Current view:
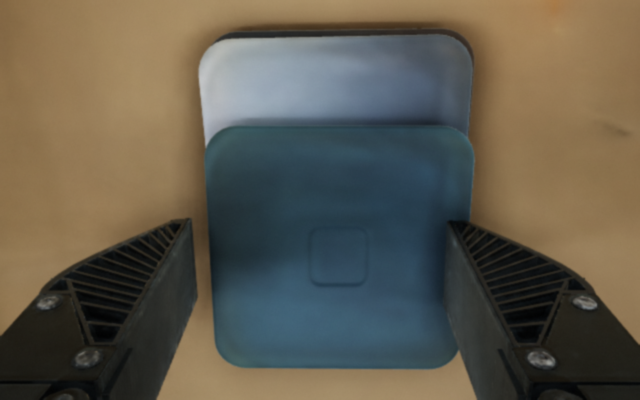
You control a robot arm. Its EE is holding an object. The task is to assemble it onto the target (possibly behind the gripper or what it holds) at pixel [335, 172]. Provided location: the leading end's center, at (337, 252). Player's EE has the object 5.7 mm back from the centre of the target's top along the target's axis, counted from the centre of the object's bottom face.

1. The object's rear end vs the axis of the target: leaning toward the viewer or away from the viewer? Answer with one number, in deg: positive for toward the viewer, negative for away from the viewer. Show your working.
Leading end at (337, 252)
10 mm back along its center line: (338, 266)
If it were straight, that would be at (337, 269)
The difference has a component of 3.0 px toward the viewer
At about 3.25 px/mm, that's 3.0 / 3.25 = 0.9 mm
Its rear end leans asin(0.9 / 10) = 5° that way, so its leading end points away from the viewer
Answer: 5
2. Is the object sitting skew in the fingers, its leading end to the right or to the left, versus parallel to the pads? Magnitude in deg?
0°
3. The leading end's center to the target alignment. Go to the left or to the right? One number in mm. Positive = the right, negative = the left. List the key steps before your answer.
Leading end at (337, 252), target at (335, 172)
Gap along the axis ≈ 5.7 mm
Pushed straight on, it lands at (338, 244)
Its miss has a component of 4.6 px to the right
Scale that way ≈ 3.41 px/mm
Offset = 4.6 / 3.41 = 1.3 mm
Answer: -1.3
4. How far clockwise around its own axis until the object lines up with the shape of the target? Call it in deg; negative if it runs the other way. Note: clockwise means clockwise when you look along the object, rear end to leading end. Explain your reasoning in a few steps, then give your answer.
Across its leading end, its midline runs from (210, 252) to (466, 253)
Matched to the target, that would run from (210, 254) to (466, 251)
So it's rolled about 1° clockwise
Answer: -1
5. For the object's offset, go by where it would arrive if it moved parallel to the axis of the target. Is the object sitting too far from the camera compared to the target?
Yes
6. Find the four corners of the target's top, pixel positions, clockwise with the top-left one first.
(193, 40), (476, 35), (457, 286), (217, 286)
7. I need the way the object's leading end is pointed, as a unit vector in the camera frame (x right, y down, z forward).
[0.01, -0.27, 0.96]
